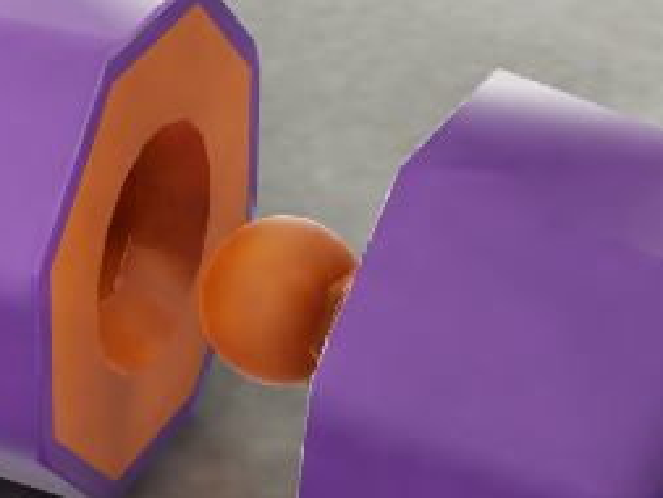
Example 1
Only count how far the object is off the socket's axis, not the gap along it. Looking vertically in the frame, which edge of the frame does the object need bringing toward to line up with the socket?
The top edge
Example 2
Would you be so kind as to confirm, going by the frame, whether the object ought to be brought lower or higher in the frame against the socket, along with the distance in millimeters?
Higher, 1 mm
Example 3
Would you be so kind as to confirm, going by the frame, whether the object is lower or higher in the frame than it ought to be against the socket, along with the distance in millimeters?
Lower, 1 mm
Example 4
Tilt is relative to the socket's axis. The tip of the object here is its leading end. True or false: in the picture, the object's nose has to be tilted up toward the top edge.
False
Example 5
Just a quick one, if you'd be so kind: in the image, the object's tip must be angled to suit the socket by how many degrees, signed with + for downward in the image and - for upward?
+4°
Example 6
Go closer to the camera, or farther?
Farther.
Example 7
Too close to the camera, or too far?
Too close.
